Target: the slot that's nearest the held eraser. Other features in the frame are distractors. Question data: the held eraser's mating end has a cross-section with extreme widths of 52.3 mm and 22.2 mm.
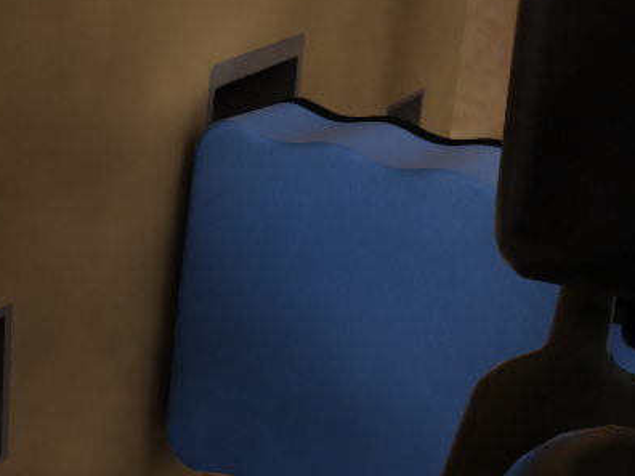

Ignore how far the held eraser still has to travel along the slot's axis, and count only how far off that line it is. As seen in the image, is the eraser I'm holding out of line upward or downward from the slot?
downward

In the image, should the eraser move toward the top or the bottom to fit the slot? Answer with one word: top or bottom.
top

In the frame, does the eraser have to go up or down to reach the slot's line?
It has to go up in the frame.

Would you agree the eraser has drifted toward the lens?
Yes

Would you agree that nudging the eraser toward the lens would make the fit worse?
Yes

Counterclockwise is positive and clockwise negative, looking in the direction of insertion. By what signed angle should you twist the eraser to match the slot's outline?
+5°

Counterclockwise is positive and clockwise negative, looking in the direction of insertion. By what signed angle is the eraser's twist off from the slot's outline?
-5°
